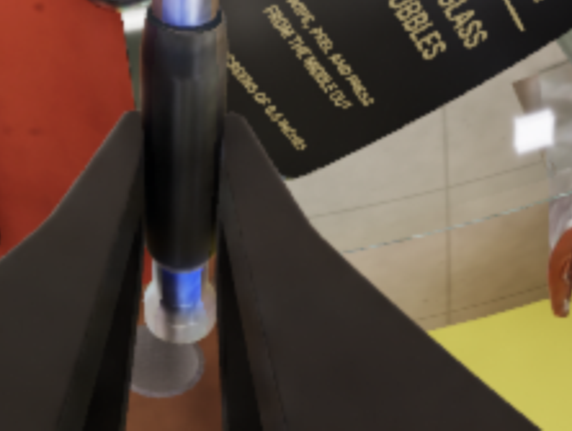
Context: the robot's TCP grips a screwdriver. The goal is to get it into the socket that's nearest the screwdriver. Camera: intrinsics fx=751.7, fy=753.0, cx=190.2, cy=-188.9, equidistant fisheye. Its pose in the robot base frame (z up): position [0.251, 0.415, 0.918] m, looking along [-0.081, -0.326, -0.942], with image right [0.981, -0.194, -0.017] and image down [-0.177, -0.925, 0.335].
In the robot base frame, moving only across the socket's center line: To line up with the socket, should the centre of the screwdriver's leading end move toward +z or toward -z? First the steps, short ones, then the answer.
Move to the right ≈ -3.4 mm, along [0.96, -0.26, 0.04]
Move away from the viewer ≈ 5.5 mm, along [0.04, -0.01, -1.00]
z: -3.4 × 0.04 + 5.5 × -1.0 = -5.6 mm
Answer: -z
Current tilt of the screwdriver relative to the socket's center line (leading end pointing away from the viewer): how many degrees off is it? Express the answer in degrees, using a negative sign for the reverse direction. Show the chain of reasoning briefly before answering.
If it were straight, the screwdriver would be seen about 32° from end-on
It's seen about 33° from end-on
Its back end leans 33 - 32 = 1° away from the viewer, so its leading end points toward the viewer
Answer: -1
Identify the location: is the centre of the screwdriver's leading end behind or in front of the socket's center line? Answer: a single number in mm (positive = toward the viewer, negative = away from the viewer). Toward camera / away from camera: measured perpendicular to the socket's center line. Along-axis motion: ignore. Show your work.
Leading end at (180, 317), socket at (157, 359)
Gap along the axis ≈ 27.3 mm
Pushed straight in, it lands at (172, 383)
Its miss has a component of 21.9 px toward the viewer
Scale that way ≈ 4.0 px/mm
Offset = 21.9 / 4.0 = 5.5 mm
Answer: 5.5
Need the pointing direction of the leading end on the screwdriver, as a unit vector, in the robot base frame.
[-0.21, -0.98, 0.01]
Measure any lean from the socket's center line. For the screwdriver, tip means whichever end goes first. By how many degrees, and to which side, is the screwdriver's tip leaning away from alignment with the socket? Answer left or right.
3 degrees, right
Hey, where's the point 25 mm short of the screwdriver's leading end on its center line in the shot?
(181, 233)
